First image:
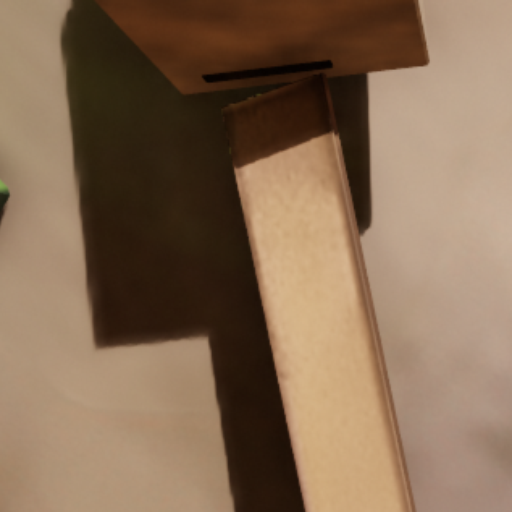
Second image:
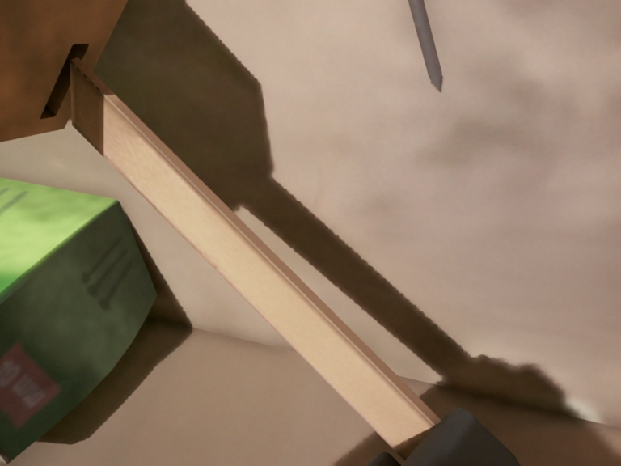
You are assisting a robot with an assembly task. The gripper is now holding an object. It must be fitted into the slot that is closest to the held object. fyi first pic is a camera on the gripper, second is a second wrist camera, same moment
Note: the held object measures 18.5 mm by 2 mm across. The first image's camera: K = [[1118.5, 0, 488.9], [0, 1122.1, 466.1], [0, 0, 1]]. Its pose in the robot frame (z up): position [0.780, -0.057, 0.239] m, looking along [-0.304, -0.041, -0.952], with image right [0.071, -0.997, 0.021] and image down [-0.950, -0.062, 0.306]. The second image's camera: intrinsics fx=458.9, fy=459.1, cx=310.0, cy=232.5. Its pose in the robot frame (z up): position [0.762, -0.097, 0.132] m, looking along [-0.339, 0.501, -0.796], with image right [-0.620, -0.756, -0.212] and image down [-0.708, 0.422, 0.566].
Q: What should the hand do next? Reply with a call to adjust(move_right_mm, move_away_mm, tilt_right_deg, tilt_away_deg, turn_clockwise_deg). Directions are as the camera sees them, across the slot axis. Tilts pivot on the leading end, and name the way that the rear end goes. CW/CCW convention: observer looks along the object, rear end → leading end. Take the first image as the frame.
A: adjust(-0.4, 0.0, -5, 1, 20)
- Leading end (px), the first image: (272, 91)
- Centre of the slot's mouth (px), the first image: (268, 71)
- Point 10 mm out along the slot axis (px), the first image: (275, 135)
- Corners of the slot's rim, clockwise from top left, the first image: (200, 75), (330, 59), (334, 67), (207, 83)
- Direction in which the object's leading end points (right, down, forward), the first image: [-0.20, -0.98, -0.02]
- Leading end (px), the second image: (74, 93)
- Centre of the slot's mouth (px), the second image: (63, 83)
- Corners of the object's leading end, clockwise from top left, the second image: (69, 60), (78, 56), (79, 121), (71, 125)
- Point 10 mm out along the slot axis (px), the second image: (96, 121)
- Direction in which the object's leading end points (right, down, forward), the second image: [-0.71, -0.70, 0.04]
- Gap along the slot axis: 0.0031 m
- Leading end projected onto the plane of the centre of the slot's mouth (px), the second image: (64, 81)
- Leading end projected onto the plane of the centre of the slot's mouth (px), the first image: (270, 71)
